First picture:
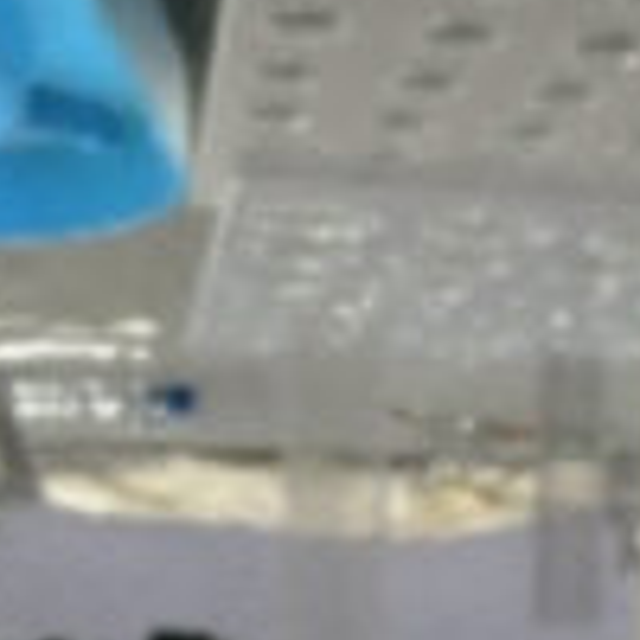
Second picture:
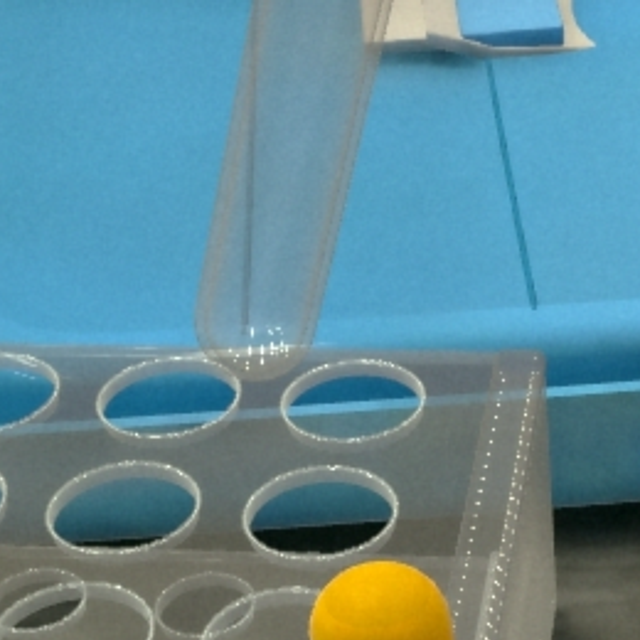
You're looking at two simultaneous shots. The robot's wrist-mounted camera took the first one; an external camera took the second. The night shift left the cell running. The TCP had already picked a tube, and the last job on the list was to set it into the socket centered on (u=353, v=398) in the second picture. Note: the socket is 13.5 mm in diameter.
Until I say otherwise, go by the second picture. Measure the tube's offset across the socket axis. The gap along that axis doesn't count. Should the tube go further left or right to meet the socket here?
right
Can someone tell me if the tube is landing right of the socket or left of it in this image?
It's landing left of it.
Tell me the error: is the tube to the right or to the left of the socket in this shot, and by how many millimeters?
To the left, 10.2 millimeters
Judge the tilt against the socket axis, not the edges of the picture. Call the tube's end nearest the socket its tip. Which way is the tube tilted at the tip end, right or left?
Left
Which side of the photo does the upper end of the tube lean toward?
The right.
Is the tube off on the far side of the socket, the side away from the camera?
No
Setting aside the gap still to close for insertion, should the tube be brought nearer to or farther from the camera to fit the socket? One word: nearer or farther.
farther
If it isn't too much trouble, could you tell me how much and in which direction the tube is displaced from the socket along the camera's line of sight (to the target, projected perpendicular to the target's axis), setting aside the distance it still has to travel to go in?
1.5 mm toward the camera
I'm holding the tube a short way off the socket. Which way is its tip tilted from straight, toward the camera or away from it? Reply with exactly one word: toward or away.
away
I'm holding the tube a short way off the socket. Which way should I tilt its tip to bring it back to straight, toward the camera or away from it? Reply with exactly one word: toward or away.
toward
